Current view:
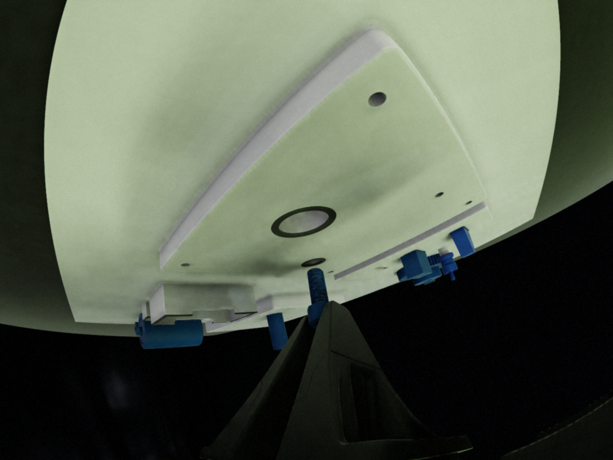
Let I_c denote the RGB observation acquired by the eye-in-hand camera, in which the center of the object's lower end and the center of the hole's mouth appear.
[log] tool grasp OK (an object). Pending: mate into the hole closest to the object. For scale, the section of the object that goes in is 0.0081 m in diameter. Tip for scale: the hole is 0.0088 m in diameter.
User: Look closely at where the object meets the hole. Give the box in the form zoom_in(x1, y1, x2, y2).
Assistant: zoom_in(270, 250, 370, 350)
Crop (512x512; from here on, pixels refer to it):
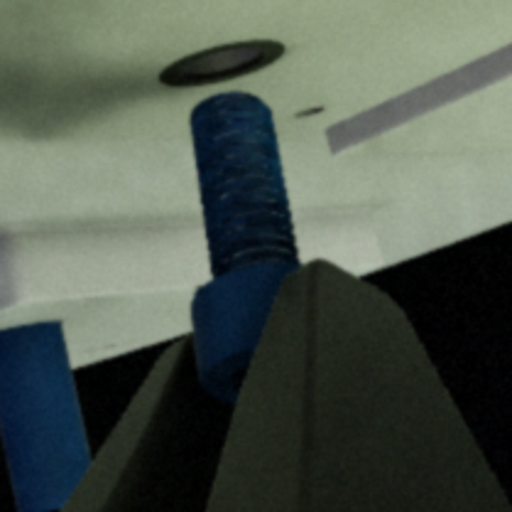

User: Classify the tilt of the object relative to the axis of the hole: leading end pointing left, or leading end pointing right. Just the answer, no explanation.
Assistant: right

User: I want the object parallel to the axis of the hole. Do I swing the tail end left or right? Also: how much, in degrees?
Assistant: right, 3.7°
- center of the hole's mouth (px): (222, 64)
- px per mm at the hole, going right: 10.1
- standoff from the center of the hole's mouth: 5.2 mm
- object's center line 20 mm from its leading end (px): (259, 293)
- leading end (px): (230, 115)
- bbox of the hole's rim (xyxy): [178, 48, 265, 79]

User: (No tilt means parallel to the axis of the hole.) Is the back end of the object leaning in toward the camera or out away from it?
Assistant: toward

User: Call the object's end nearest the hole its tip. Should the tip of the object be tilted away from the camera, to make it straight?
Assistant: No
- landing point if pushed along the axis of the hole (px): (218, 66)
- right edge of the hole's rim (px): (265, 53)

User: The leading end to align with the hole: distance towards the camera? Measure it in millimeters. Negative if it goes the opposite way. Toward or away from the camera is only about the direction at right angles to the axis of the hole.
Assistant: 0.3
